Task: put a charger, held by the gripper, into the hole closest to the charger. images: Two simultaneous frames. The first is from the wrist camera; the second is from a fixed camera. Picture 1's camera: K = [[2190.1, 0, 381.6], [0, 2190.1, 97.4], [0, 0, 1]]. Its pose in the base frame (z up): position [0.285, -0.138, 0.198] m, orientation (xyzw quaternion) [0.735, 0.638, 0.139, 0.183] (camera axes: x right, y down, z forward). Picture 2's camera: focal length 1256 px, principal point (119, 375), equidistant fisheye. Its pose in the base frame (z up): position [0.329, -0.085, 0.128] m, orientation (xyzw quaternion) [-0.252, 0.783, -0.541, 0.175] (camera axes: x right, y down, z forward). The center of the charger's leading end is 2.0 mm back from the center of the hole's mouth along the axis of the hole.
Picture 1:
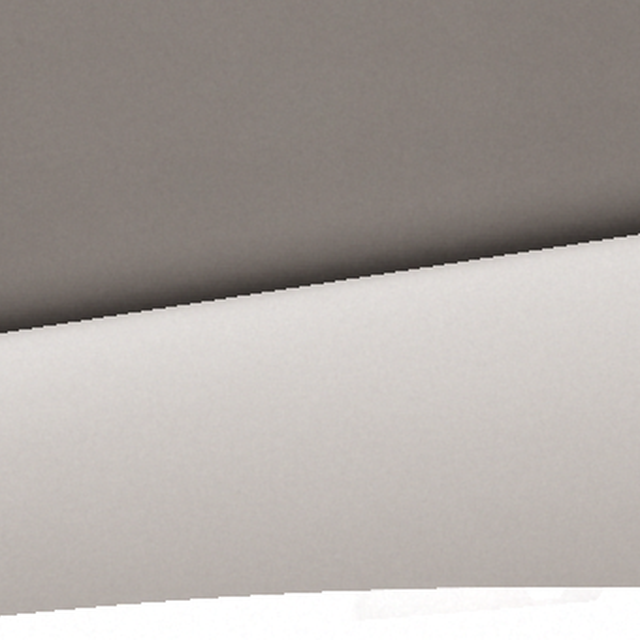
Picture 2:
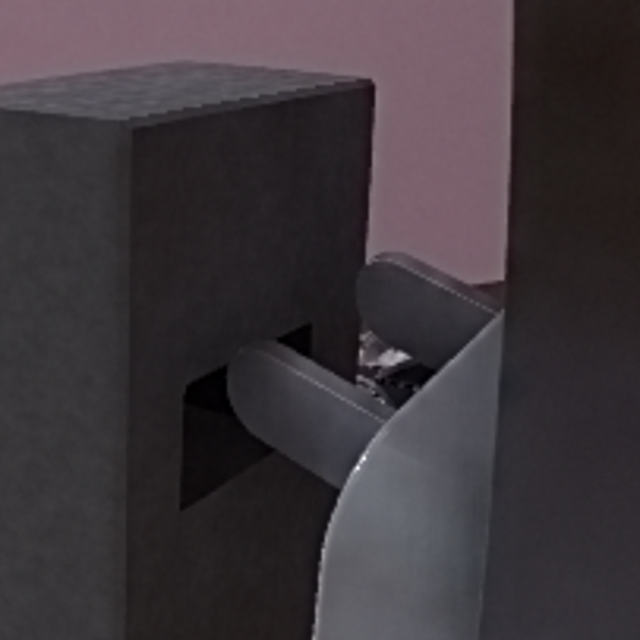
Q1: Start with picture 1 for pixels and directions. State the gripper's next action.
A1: Swing the charger's rear end 7° to the left and 10° nearer to the camera, pivoting on its leading end. Roll it 16° clockwise, as seen from its rear end. Move the charger 2.4 mm to the right and 5.3 mm further from the camera. Then guide it straight in.
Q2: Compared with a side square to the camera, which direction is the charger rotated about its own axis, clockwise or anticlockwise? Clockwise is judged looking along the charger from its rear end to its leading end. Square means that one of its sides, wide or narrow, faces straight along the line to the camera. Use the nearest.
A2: anticlockwise
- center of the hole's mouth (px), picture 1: (463, 567)
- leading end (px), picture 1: (426, 606)
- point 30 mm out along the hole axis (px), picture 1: (386, 95)
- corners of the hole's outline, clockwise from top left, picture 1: (333, 535), (598, 512), (604, 600), (323, 624)
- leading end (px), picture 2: (297, 324)
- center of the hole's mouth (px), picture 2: (250, 411)
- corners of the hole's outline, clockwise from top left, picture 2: (183, 385), (312, 320), (305, 431), (179, 513)
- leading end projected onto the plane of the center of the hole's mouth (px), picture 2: (268, 318)
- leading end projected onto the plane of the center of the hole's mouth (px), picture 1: (431, 635)
